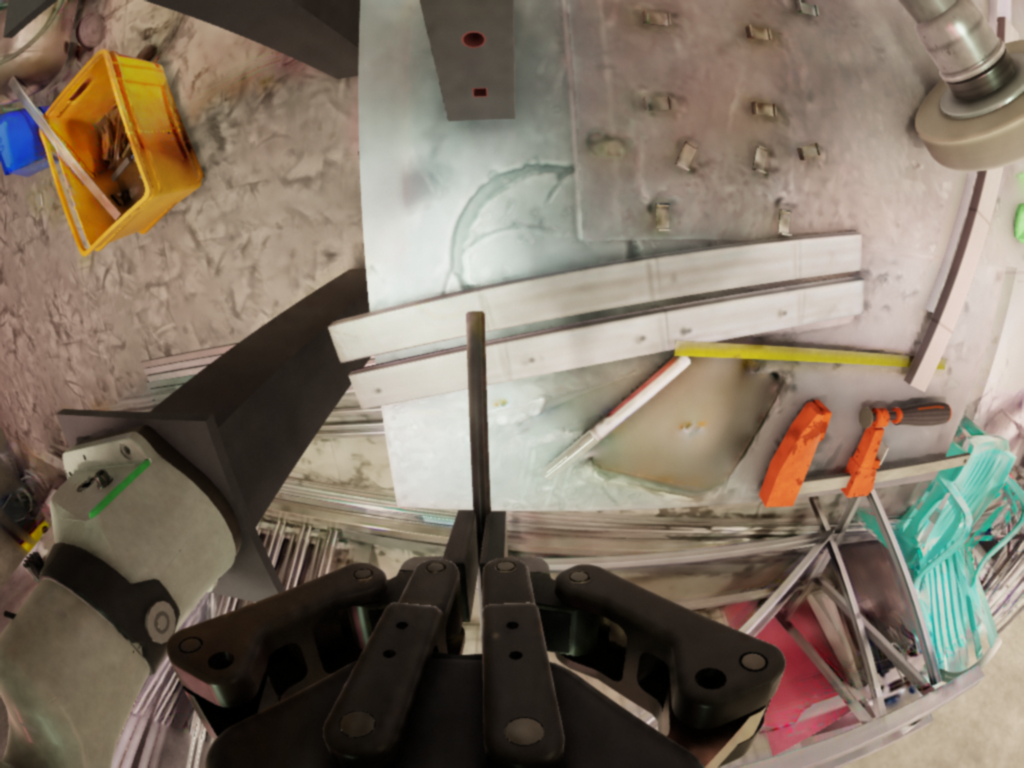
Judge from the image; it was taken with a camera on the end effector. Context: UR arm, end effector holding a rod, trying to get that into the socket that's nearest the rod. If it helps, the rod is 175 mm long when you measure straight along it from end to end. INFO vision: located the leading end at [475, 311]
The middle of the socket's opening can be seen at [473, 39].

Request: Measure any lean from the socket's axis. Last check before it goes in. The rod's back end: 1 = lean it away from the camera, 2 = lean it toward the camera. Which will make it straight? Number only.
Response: 2
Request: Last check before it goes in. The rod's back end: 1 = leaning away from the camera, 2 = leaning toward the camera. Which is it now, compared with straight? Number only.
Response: 1
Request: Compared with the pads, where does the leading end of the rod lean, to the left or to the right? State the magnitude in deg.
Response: 0 degrees
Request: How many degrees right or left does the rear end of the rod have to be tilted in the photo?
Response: 2° left.
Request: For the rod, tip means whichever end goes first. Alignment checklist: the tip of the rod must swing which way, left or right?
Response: right
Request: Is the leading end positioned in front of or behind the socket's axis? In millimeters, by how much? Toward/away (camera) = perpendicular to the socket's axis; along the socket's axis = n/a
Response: behind, 7.6 mm
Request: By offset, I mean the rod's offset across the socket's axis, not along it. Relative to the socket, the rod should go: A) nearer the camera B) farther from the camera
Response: A
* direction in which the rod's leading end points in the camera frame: [-0.02, -0.99, -0.12]
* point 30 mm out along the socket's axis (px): [471, 92]
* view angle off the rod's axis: 88 degrees
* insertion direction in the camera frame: [-0.01, -1.00, 0.07]
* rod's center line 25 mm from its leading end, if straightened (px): [475, 389]
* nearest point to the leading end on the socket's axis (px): [465, 305]
